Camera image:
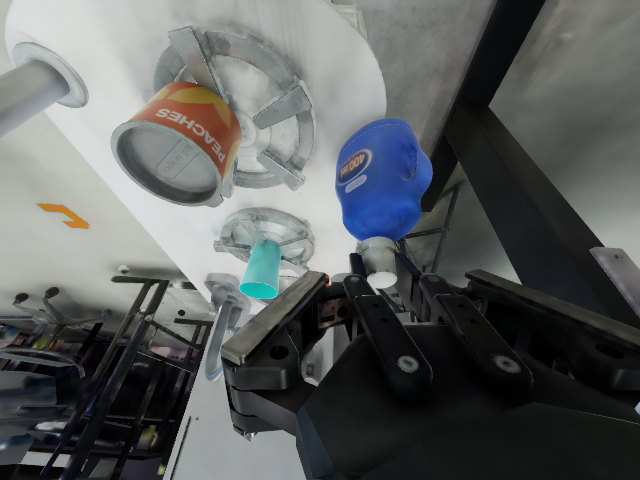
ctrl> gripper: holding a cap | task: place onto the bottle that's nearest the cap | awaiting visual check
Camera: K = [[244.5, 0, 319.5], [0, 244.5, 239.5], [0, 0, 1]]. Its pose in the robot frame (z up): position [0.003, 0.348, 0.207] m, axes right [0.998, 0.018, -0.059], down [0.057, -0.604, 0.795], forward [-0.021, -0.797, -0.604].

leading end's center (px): (376, 248)
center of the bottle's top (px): (386, 238)
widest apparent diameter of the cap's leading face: 39 px
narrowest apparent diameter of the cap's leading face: 24 px
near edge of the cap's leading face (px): (374, 236)
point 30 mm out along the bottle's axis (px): (391, 278)
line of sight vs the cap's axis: 51°
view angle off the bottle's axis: 53°
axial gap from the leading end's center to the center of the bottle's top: 4.2 mm
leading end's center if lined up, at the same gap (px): (386, 243)
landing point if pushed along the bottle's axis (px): (375, 243)
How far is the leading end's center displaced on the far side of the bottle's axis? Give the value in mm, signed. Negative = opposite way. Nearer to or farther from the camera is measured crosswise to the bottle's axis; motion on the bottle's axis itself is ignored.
5.1
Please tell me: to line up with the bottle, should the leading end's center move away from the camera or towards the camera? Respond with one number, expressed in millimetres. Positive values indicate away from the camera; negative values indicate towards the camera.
-5.1
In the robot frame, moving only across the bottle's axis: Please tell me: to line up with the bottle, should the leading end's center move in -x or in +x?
+x
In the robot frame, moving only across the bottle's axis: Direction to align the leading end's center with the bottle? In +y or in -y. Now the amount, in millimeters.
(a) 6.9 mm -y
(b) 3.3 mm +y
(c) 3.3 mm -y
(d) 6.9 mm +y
d
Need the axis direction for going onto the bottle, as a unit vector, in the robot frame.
[0.00, 0.00, -1.00]
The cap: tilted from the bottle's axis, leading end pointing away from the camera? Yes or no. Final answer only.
yes
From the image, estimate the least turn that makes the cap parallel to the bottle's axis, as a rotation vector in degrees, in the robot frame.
[4, -2, 0]
